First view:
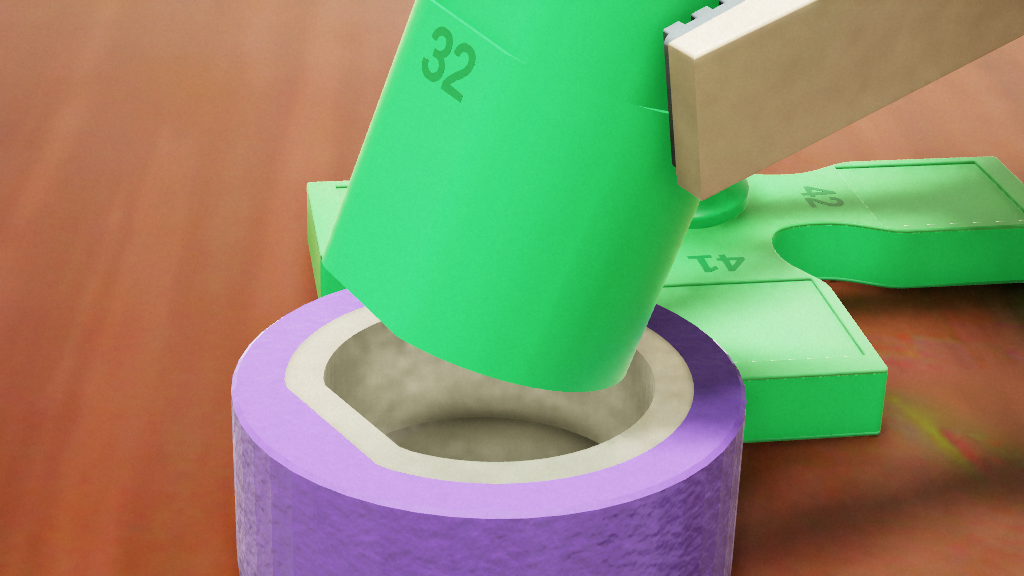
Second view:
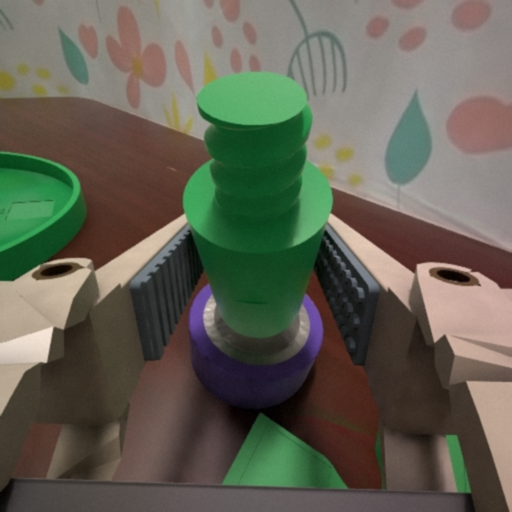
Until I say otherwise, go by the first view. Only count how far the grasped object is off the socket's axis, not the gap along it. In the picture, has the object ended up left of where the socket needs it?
Yes
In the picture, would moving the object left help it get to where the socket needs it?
No
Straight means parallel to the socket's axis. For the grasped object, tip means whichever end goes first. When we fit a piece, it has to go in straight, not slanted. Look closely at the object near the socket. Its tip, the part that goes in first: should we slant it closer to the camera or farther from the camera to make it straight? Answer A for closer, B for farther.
B
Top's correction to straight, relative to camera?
6° toward the camera.
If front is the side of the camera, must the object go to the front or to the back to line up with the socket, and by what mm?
To the back, 2.6 mm.
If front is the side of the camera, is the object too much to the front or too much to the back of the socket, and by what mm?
Too much to the front, 2.6 mm.
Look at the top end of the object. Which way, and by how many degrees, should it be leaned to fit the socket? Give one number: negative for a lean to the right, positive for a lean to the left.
+19°
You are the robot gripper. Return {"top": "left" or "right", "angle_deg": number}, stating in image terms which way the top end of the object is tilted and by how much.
{"top": "right", "angle_deg": 19}
